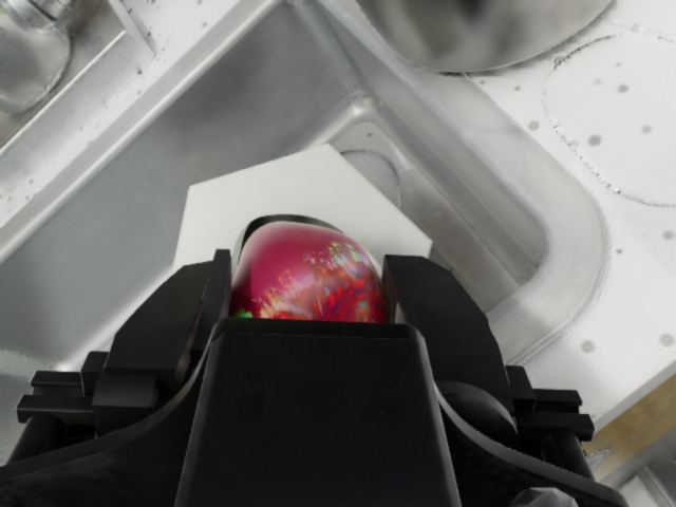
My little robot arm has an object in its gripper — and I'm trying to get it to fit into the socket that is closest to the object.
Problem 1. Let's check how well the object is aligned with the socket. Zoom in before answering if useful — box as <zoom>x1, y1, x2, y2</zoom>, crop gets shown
<zoom>180, 150, 440, 410</zoom>
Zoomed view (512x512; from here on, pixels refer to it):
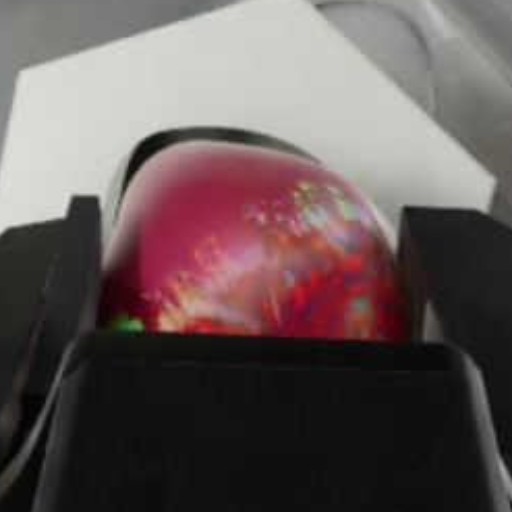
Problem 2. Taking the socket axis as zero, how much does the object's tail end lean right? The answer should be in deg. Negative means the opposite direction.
1
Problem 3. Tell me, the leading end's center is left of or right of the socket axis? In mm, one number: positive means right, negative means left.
3.4
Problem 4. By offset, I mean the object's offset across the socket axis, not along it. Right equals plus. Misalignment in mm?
3.4 mm
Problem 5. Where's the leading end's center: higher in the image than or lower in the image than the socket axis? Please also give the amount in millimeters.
1.1 mm higher
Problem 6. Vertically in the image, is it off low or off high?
High
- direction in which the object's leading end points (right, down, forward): [-0.04, -0.11, 0.99]
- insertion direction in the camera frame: [-0.03, -0.13, 0.99]
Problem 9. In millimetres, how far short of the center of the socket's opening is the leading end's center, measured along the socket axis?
Unclear when looking along the axis: roughly 20 to 42 mm. A side view would help.
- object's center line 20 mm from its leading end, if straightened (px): (248, 317)
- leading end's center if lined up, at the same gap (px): (225, 293)
